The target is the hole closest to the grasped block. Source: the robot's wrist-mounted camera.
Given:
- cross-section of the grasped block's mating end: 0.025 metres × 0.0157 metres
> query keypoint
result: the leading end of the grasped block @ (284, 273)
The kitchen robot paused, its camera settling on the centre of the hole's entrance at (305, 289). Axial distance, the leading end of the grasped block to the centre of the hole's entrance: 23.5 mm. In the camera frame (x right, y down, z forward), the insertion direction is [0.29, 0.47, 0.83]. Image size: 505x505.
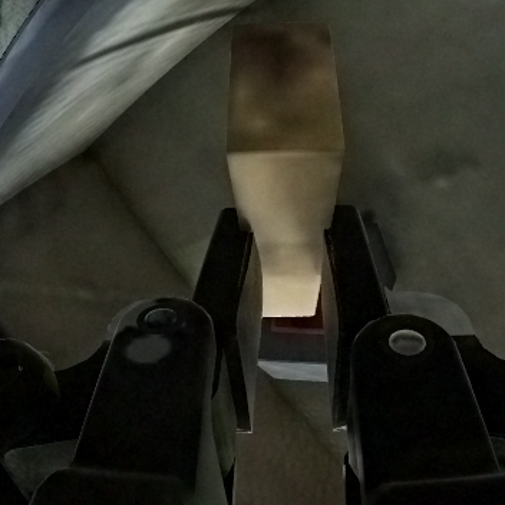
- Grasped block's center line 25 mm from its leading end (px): (281, 234)
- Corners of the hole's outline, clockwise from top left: (286, 253), (335, 252), (326, 329), (274, 327)
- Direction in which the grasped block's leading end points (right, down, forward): [0.01, 0.40, 0.92]
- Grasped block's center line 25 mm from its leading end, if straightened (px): (251, 226)
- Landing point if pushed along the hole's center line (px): (307, 306)
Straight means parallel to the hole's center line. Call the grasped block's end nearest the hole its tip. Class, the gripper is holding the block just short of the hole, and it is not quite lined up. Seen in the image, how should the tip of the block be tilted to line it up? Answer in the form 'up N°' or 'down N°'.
down 6°
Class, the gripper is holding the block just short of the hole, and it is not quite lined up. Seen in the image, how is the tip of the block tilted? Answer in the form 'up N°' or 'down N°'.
up 6°
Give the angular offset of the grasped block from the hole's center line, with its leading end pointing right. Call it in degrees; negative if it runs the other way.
-16
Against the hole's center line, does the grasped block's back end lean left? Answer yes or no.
No
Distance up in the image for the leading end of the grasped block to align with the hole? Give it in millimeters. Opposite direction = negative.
6.0
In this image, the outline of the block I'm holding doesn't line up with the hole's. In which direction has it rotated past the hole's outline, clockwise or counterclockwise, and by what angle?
Counterclockwise, 9°.
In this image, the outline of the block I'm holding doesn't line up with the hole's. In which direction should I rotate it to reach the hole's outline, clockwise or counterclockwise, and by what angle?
Clockwise, 9°.
